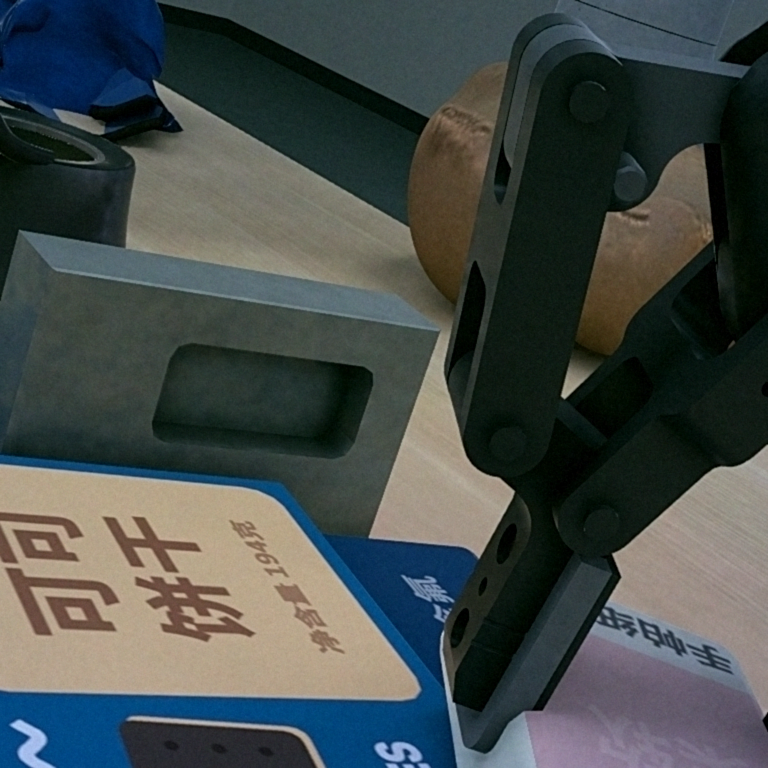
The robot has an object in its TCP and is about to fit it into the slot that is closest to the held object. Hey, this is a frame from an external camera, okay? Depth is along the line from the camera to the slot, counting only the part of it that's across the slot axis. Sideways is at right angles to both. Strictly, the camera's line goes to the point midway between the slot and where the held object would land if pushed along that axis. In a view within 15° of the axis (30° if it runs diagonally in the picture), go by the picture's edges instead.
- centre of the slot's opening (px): (266, 403)
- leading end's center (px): (585, 640)
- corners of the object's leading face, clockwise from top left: (491, 549), (729, 643), (672, 725), (439, 637)
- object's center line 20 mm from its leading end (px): (602, 710)
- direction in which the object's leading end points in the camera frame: [-0.03, -0.46, 0.89]
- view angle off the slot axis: 36°
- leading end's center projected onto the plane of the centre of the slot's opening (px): (320, 391)
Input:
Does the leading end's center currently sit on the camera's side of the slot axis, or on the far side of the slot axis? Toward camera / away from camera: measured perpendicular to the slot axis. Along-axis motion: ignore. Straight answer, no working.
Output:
far side
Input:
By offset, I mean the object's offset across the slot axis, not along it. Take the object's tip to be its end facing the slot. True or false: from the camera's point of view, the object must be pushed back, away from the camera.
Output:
False
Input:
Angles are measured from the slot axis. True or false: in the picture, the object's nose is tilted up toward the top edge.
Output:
True
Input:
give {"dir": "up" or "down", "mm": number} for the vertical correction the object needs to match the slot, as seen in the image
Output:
{"dir": "down", "mm": 10.9}
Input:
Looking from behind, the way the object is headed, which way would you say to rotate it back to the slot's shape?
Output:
Counterclockwise.
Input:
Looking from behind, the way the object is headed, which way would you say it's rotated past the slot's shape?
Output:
Clockwise.
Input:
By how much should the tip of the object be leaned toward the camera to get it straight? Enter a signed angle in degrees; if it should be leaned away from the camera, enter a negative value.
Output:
17°
